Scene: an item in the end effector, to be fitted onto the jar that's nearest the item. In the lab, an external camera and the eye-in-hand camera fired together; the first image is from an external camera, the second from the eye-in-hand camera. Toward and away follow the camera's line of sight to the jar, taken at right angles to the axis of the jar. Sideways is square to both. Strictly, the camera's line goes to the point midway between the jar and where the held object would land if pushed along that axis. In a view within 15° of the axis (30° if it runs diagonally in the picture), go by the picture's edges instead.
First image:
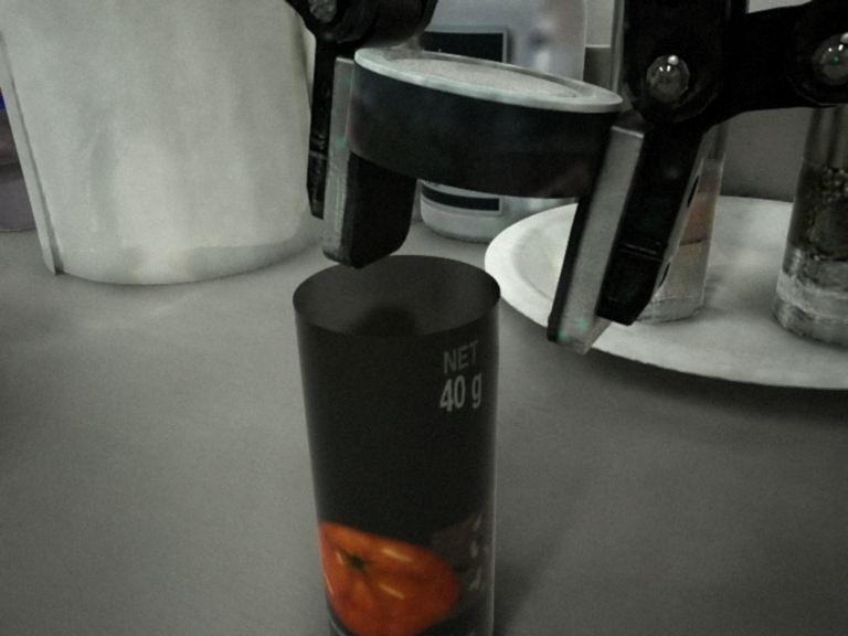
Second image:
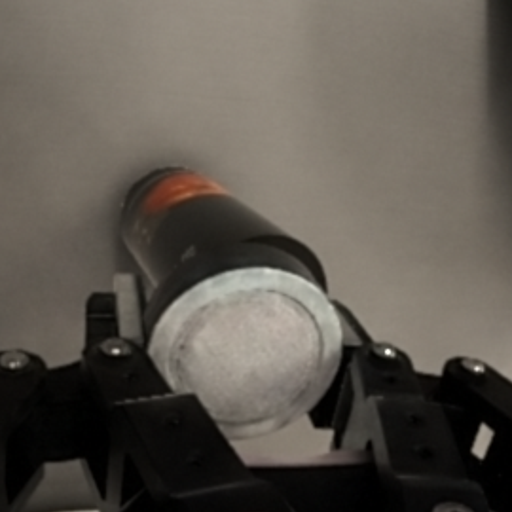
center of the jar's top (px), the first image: (397, 290)
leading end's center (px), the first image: (473, 157)
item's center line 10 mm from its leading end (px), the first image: (485, 92)
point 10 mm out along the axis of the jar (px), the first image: (395, 241)
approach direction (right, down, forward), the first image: [0.02, 0.90, 0.43]
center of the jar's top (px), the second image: (261, 307)
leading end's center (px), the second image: (234, 330)
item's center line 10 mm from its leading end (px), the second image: (244, 354)
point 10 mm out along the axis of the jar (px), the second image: (276, 322)
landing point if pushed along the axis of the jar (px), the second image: (193, 280)
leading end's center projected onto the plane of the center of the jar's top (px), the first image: (472, 326)
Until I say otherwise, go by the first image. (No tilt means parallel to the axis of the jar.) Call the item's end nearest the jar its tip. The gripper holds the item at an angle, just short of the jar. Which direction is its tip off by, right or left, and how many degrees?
Left, 10 degrees
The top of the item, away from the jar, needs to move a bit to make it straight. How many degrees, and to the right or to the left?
10° to the left
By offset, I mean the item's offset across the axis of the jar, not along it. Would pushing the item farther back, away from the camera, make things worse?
No
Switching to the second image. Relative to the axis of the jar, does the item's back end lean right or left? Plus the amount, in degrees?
10 deg left
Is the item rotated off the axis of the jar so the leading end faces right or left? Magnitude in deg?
10 deg right
